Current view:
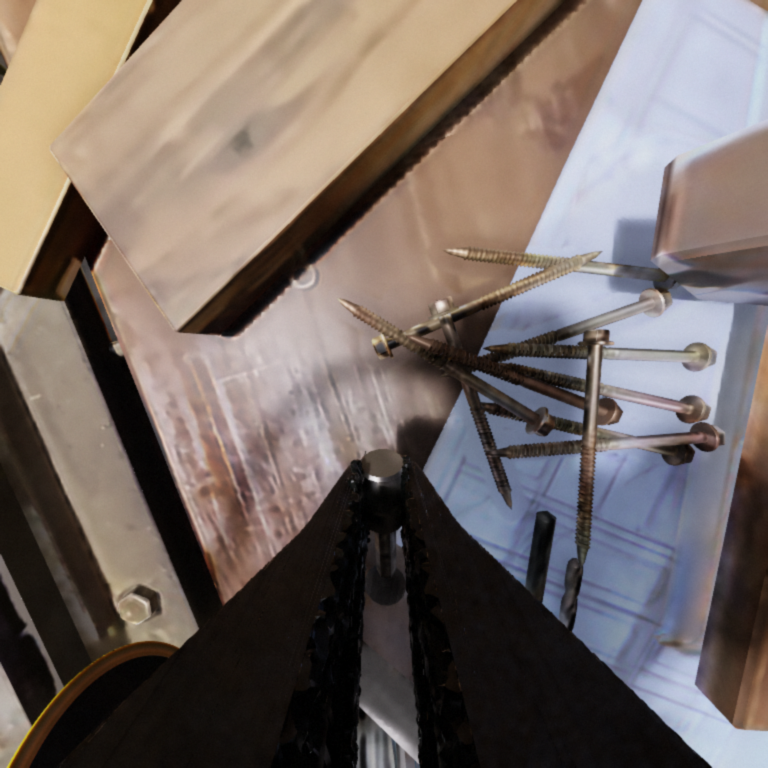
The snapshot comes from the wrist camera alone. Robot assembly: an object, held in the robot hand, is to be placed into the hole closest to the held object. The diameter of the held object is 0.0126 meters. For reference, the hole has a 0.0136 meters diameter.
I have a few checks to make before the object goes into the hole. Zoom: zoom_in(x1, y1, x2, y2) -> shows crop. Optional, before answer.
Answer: zoom_in(280, 470, 490, 680)
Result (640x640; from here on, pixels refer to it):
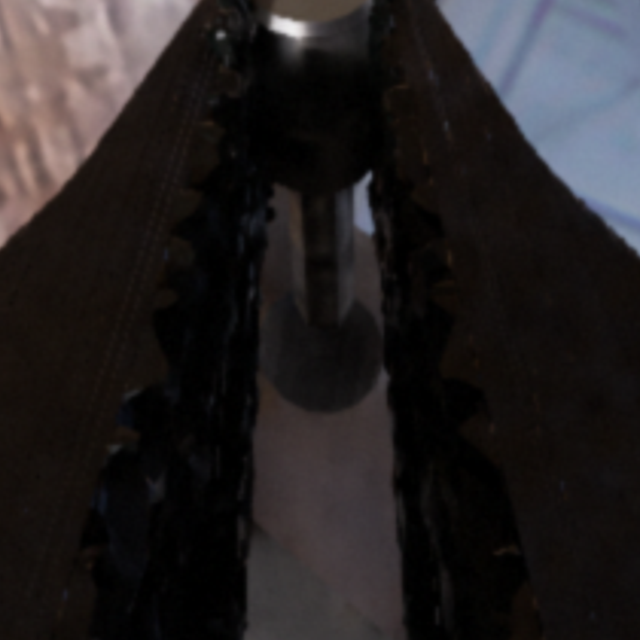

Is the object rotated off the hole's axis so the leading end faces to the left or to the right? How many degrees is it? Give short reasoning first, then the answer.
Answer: Leading end at [325, 306]
30 mm back along its center line: [317, 113]
If it were straight, that would be at [358, 116]
The difference has a component of 40.6 px to the left
At about 10.68 px/mm, that's 40.6 / 10.68 = 3.8 mm
Its rear end leans asin(3.8 / 30) = 7° that way, so its leading end points to the right
So: Right, 7 deg

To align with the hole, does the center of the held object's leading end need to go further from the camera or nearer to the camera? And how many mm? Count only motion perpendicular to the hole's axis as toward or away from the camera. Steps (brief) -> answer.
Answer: Leading end at [325, 306], hole at [321, 345]
Gap along the axis ≈ 1.7 mm
Pushed straight in, it lands at [323, 315]
Its miss has a component of 30.3 px further from the camera
Scale that way ≈ 9.16 px/mm
Offset = 30.3 / 9.16 = 3.3 mm
So: Nearer, 3.3 mm
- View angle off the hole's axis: 30 deg
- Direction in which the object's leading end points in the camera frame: [0.03, 0.87, 0.48]
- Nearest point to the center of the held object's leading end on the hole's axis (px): [322, 336]
